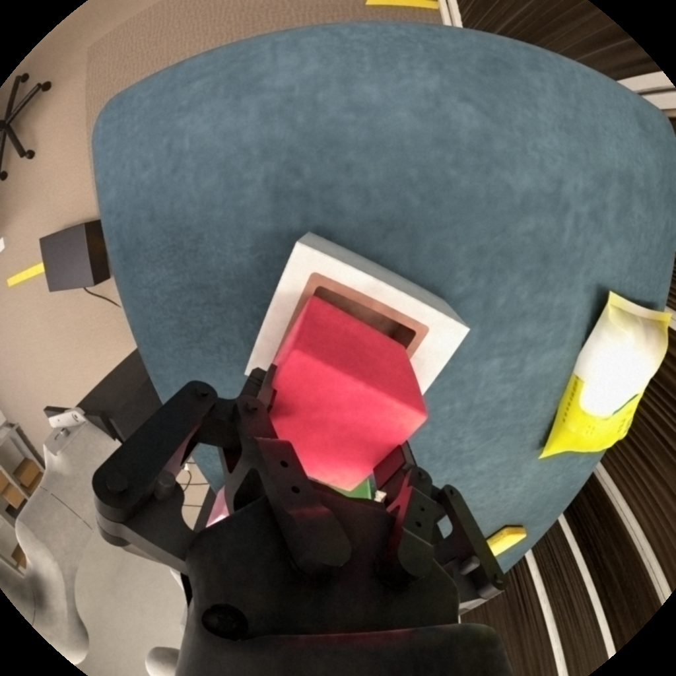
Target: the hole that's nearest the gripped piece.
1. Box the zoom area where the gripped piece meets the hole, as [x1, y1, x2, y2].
[190, 200, 470, 480]
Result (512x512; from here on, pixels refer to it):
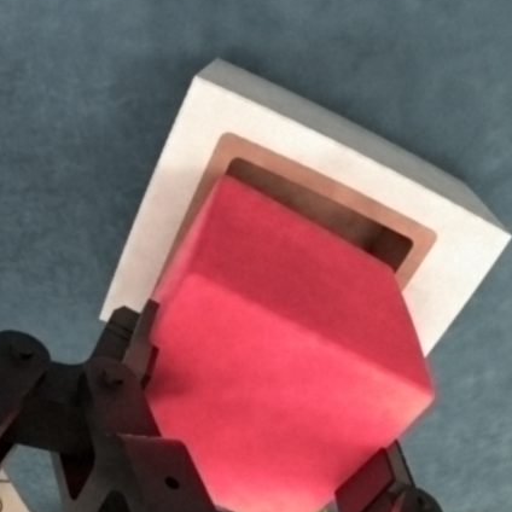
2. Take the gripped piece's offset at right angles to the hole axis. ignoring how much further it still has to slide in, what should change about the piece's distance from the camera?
make it closer
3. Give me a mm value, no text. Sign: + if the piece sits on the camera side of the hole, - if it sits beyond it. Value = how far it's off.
-5.0
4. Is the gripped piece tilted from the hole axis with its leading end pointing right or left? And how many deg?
0°
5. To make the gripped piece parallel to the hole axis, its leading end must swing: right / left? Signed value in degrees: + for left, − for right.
0
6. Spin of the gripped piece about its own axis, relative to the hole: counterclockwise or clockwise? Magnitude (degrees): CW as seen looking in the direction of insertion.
5° clockwise
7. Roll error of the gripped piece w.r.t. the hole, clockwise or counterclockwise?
clockwise
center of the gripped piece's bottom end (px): (262, 294)
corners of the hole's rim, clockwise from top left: (234, 153), (416, 240), (322, 381), (159, 316)
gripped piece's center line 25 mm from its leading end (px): (258, 334)
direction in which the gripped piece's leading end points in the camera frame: [0.03, -0.45, 0.89]
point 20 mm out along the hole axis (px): (282, 310)
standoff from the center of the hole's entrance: 2.3 mm
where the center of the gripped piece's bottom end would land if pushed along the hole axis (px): (262, 291)
